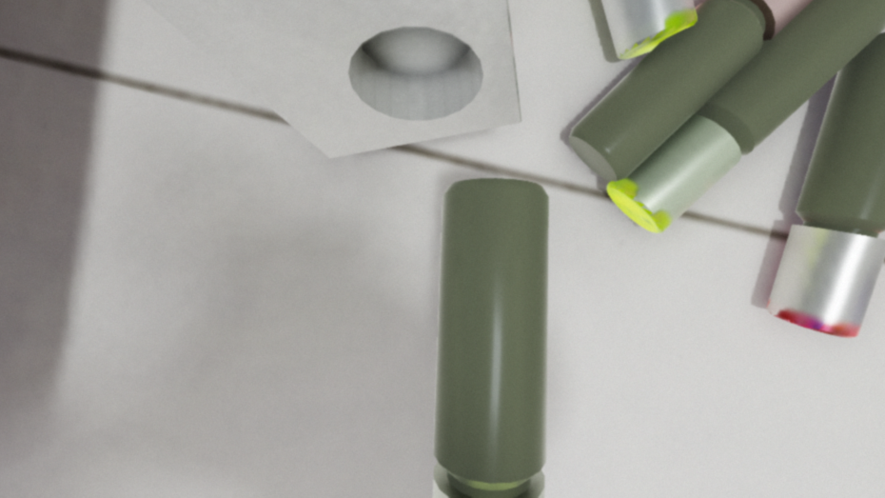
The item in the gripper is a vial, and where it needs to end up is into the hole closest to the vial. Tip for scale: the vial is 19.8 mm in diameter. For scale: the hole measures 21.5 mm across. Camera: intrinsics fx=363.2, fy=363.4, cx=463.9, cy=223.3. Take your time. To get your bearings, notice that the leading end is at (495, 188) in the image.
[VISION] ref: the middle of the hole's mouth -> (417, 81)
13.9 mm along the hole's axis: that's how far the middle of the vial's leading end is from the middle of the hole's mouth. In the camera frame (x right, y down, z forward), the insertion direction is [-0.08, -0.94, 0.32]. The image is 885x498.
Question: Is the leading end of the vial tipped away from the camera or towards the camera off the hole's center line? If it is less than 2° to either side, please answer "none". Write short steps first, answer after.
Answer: If it were straight, the vial would be seen about 66° from end-on
It's seen about 79° from end-on
Its tail end leans 79 - 66 = 13° away from the camera, so its leading end points towards the camera
Answer: towards
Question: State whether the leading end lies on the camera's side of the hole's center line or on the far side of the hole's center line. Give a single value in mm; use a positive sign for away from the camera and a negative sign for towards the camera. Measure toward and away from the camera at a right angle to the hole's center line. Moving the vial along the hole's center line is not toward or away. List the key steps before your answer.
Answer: Leading end at (495, 188), hole at (417, 81)
Gap along the axis ≈ 13.9 mm
Pushed straight in, it lands at (488, 125)
Its miss has a component of 48.8 px away from the camera
Scale that way ≈ 3.45 px/mm
Offset = 48.8 / 3.45 = 14.1 mm
Answer: 14.1
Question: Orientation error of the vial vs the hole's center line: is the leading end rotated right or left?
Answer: right
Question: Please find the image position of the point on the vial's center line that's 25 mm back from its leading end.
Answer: (492, 323)
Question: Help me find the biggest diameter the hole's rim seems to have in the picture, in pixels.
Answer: 135
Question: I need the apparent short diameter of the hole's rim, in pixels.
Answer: 94
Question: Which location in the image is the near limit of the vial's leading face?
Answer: (498, 176)
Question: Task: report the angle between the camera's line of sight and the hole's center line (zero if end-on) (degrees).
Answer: 50
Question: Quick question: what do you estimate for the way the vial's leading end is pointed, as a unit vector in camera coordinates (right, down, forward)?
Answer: [0.03, -1.00, 0.09]
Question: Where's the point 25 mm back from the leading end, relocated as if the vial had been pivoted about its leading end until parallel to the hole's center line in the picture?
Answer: (510, 324)
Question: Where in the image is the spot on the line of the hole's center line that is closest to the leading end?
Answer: (420, 156)
